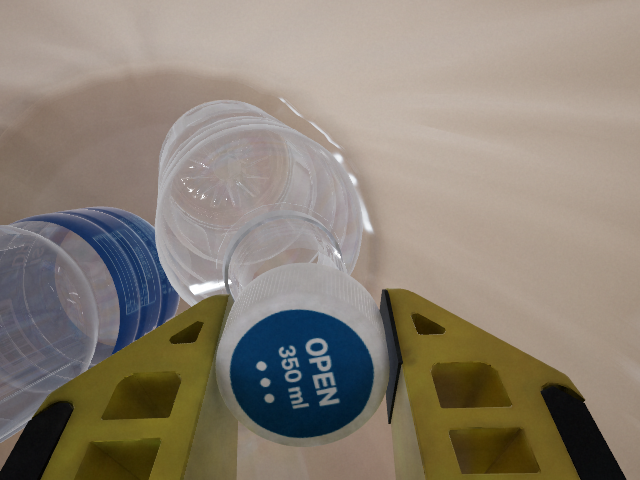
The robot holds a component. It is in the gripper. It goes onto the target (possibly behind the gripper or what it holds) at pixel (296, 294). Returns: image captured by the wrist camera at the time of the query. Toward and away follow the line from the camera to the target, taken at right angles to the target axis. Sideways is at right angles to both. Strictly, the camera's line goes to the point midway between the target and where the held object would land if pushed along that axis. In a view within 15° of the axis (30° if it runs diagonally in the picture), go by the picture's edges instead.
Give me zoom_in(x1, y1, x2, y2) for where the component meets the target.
zoom_in(170, 220, 420, 470)
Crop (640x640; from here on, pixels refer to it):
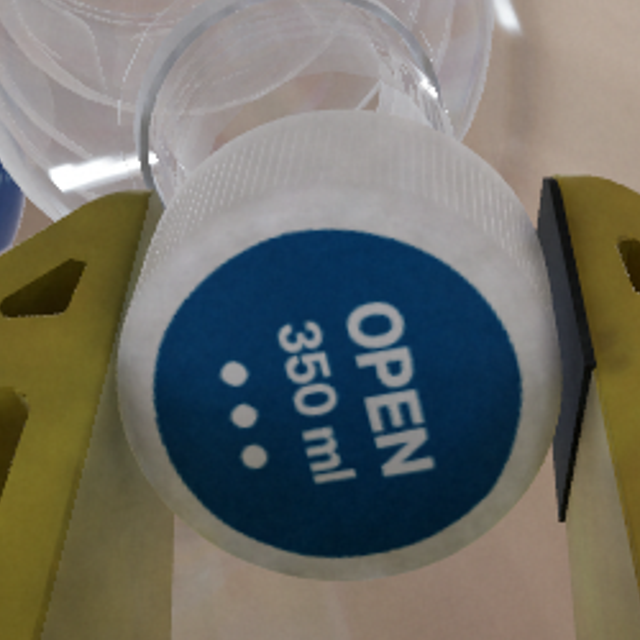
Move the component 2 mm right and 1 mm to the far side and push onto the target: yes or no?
No. Swing the component's rear end 13 degrees right and 8 degrees to the far side, pivoting on its leading end. Then make that move, and slide it straight on.
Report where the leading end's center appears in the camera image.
x=346, y=298
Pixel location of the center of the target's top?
x=324, y=190
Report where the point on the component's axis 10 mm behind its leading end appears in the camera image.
x=340, y=363
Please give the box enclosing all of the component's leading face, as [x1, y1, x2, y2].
[145, 108, 546, 472]
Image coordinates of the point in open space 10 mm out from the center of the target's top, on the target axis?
x=350, y=238
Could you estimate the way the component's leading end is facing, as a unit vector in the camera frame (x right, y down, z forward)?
[0.01, -0.29, 0.96]
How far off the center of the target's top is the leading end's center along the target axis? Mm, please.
20 mm
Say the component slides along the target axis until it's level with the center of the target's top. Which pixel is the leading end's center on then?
x=293, y=192
